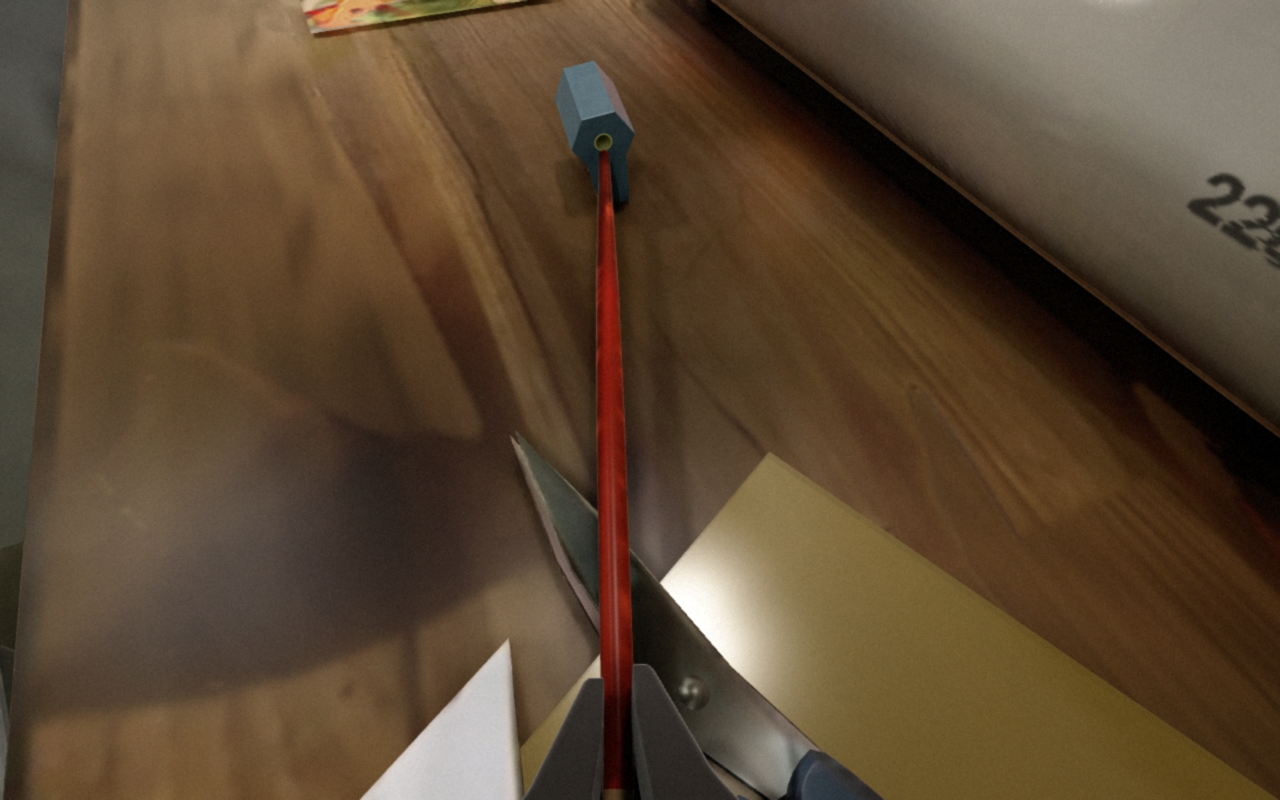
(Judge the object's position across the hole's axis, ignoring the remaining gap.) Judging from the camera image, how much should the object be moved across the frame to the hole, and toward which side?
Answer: 1.1 mm toward the right

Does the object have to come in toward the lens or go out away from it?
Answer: in

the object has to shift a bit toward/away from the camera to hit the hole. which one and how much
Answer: toward, 2.4 mm

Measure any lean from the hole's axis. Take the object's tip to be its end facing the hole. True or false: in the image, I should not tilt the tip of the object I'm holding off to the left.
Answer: False

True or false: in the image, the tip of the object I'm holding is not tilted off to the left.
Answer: True
